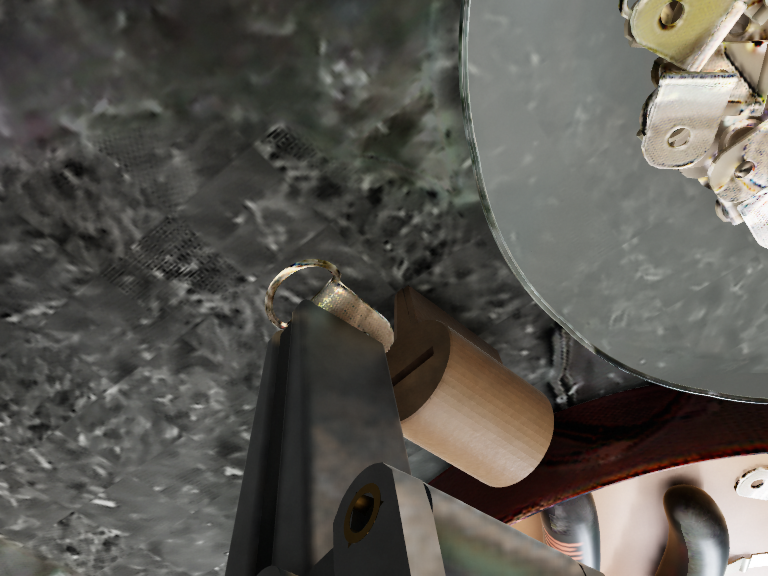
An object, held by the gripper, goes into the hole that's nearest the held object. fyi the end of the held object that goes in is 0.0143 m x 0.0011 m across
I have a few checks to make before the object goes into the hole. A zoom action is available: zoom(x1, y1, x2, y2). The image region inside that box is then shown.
zoom(230, 240, 480, 490)
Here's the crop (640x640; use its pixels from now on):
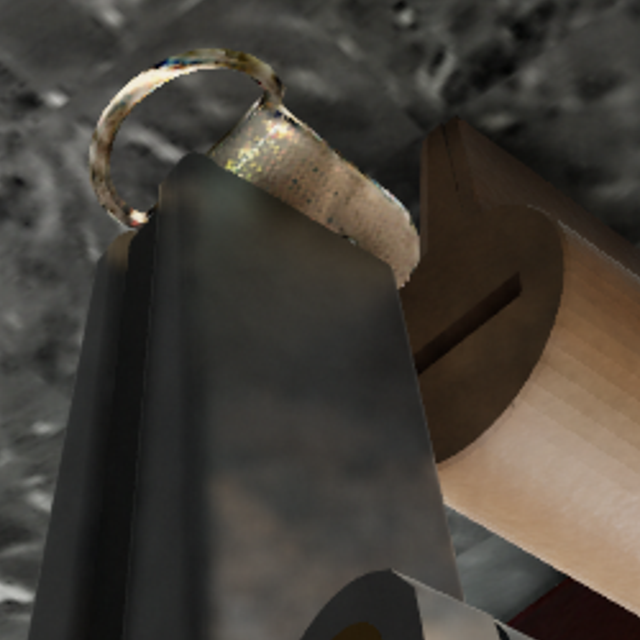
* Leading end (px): (388, 297)
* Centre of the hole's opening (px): (456, 333)
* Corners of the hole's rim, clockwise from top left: (394, 370), (518, 270), (522, 293), (395, 393)
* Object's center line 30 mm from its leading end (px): (122, 91)
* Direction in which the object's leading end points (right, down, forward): [0.70, 0.59, 0.41]
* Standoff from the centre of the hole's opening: 0.78 cm
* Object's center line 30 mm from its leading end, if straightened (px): (106, 118)
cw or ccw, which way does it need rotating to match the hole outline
cw
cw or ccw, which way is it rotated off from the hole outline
ccw
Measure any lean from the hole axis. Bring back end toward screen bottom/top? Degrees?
Toward screen bottom, 5°
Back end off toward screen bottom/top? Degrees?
Toward screen top, 5°
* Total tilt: 5°
